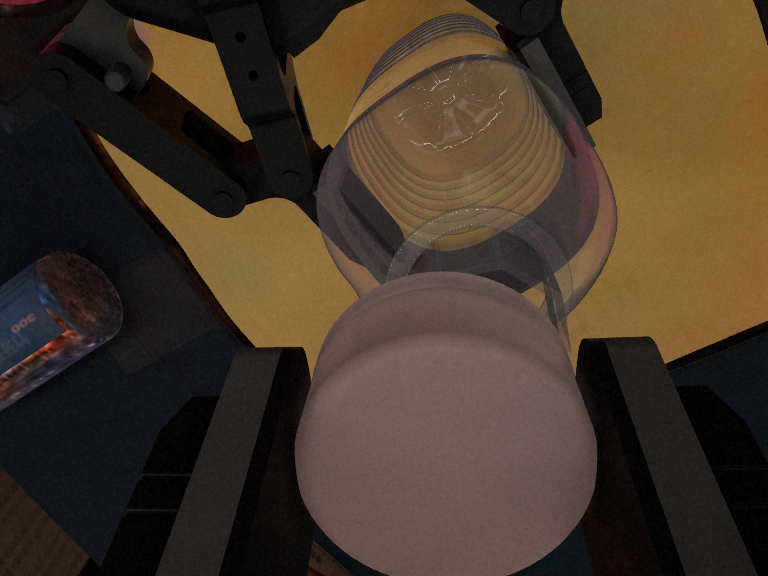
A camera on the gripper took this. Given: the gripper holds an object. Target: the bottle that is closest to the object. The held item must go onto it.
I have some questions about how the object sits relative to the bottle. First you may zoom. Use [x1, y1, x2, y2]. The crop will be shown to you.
[250, 126, 700, 576]
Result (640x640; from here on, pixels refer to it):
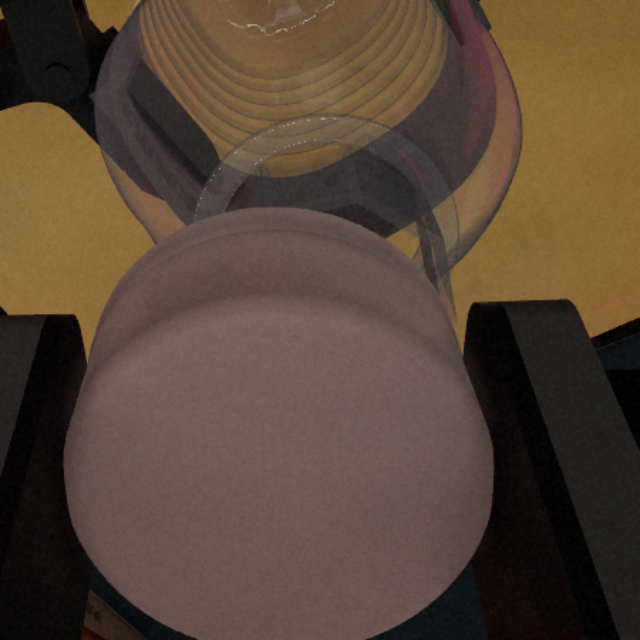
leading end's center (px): (272, 374)
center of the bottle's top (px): (334, 304)
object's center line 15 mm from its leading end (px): (275, 481)
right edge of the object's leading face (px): (457, 360)
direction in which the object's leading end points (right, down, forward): [0.06, -0.39, 0.92]
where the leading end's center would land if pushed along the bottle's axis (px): (270, 277)
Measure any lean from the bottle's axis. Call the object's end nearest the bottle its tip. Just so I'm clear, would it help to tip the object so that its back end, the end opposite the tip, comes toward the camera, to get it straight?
No
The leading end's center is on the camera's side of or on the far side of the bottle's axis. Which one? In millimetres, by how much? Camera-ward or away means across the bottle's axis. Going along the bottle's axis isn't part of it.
camera's side, 4.0 mm
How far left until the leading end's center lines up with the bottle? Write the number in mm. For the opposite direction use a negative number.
-6.4
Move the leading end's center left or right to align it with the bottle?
right
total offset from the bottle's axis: 7.6 mm
